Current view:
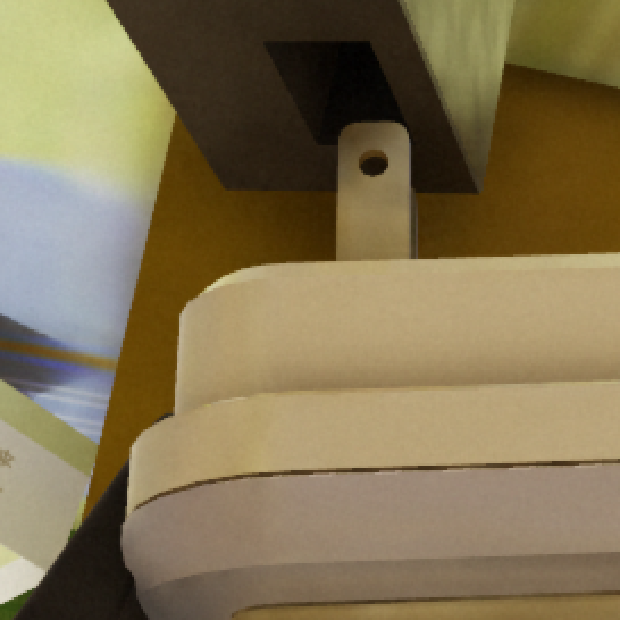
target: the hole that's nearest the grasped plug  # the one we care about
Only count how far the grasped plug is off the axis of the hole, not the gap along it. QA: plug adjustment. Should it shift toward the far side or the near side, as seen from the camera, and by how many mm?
Near side, 3 mm
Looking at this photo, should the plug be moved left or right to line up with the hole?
It should be moved left.
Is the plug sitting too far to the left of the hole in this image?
No
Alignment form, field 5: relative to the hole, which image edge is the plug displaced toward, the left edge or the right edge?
Right edge
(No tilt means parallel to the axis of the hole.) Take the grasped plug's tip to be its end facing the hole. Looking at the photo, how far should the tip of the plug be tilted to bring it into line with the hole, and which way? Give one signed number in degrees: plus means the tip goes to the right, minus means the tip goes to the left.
9.8°
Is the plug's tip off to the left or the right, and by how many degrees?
The left, 9.8°
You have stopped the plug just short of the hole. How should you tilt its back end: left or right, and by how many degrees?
Left, 9.8°
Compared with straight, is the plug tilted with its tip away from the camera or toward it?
It's tilted with its tip toward the camera.
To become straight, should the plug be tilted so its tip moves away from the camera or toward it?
It should be tilted so its tip moves away from the camera.
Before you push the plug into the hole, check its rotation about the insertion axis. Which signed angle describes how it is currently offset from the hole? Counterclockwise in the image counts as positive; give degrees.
-11.1°
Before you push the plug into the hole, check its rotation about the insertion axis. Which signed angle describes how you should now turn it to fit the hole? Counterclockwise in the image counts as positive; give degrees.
+11.1°
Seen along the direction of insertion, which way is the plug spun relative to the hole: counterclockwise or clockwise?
It's spun clockwise.
